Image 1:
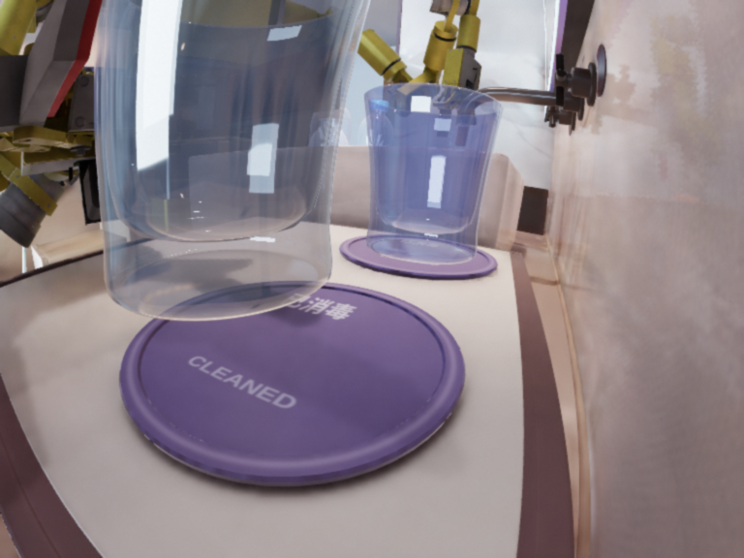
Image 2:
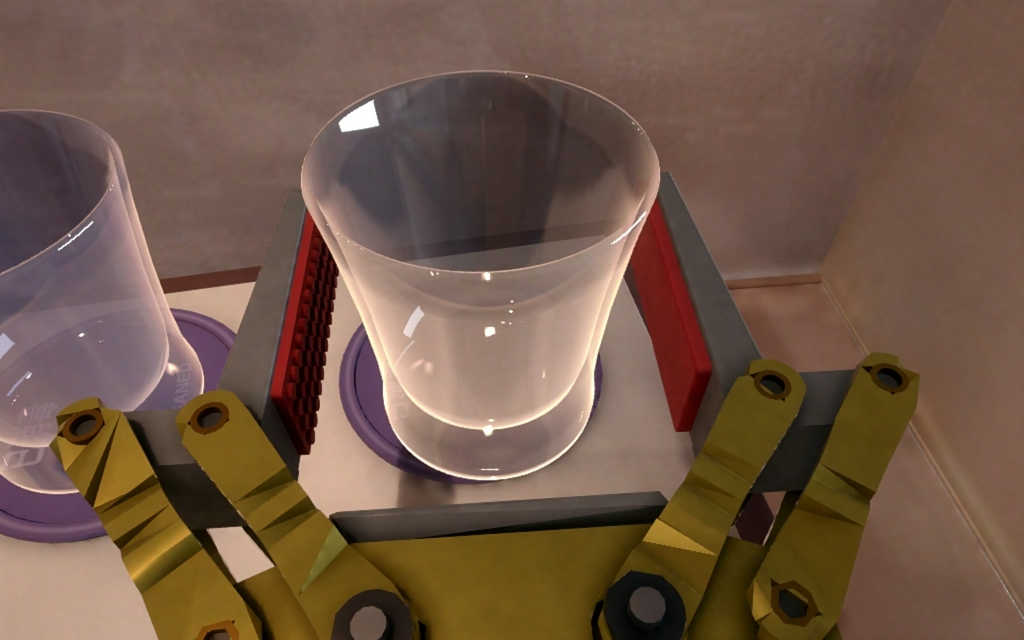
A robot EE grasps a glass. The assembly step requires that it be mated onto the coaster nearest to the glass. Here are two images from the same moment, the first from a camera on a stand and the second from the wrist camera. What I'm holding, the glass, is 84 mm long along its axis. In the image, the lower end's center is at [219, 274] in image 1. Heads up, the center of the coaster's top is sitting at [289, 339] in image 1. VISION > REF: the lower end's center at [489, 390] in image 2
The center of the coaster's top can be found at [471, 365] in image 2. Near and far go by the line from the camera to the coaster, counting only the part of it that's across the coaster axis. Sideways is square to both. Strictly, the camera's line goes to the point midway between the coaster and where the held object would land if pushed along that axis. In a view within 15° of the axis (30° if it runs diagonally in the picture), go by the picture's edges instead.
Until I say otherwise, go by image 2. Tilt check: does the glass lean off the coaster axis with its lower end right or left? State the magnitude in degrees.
0°
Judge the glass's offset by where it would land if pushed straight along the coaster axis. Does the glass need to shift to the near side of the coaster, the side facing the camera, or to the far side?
far
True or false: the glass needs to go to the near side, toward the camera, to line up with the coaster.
False
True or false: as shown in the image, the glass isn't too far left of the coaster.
True
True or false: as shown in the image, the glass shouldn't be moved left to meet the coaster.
False
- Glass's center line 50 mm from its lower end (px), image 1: [220, 86]
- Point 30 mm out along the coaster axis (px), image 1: [287, 223]
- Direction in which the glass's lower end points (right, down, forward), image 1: [-0.07, 0.95, 0.32]
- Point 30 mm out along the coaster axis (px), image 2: [468, 304]
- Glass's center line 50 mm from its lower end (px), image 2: [485, 270]
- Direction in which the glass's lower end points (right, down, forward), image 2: [-0.01, 0.67, 0.74]
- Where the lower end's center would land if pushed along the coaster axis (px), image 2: [489, 417]
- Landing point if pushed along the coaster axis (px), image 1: [224, 322]
